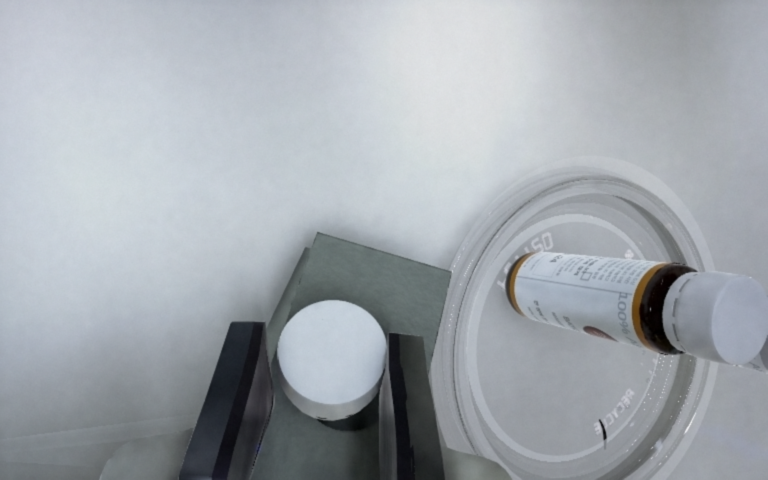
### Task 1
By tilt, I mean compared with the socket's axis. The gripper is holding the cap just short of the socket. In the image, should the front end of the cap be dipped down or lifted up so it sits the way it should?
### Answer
up

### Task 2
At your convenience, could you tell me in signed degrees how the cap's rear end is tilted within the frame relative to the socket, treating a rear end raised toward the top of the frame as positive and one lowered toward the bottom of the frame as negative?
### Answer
+6.0°

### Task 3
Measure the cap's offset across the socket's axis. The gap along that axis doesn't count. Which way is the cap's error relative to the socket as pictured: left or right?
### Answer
Left

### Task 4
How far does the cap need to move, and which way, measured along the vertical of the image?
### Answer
1 mm toward the top

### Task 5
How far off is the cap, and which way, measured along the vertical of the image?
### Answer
1 mm toward the bottom
